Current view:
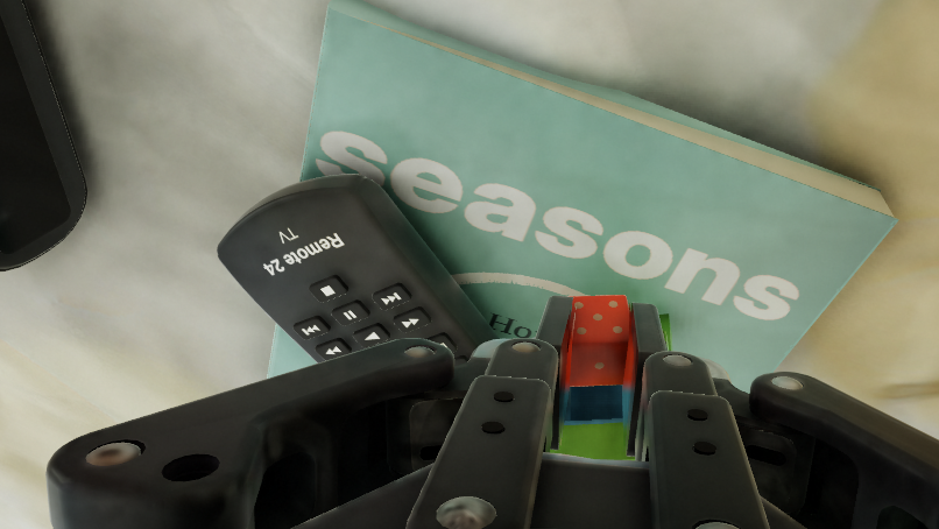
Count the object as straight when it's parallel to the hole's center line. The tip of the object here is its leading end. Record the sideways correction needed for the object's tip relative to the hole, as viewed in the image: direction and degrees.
Right, 16°
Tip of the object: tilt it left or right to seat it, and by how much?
Right by 16°
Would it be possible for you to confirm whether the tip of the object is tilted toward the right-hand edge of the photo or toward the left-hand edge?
It is tilted toward the left-hand edge.
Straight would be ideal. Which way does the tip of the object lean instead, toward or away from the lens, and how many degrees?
Toward the lens, 9°
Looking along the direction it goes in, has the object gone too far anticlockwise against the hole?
Yes
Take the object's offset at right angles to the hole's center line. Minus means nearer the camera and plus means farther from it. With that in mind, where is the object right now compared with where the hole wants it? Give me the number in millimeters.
+3 mm
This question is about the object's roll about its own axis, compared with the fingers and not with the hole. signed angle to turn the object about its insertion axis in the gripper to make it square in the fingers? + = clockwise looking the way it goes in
+9°
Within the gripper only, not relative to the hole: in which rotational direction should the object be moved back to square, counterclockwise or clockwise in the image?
Clockwise
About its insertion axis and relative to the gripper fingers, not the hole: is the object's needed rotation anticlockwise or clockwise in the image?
clockwise
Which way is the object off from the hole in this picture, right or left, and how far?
Right, 1 mm
